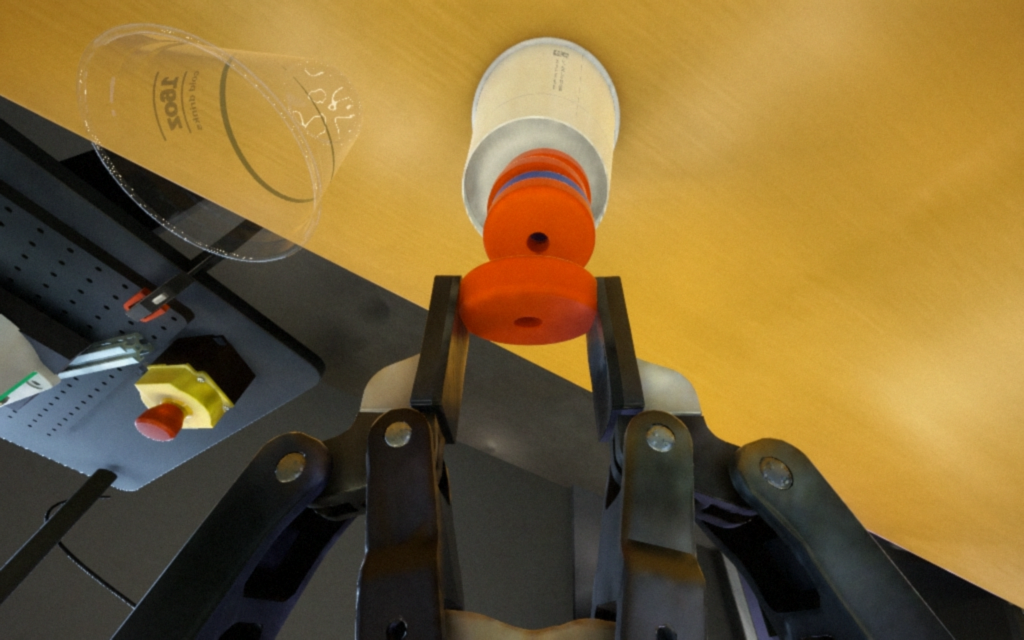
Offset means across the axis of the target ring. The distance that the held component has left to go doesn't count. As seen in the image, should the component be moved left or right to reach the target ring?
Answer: Right
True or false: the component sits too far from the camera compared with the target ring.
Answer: False
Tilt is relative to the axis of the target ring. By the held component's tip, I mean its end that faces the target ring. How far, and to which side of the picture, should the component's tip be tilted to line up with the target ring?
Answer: 6° to the right
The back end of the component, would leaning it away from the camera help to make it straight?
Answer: No
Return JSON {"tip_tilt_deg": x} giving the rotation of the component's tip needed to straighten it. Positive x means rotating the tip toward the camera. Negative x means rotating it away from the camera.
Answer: {"tip_tilt_deg": -27}
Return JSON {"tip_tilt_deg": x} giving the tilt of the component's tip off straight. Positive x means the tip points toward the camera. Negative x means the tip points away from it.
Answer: {"tip_tilt_deg": 27}
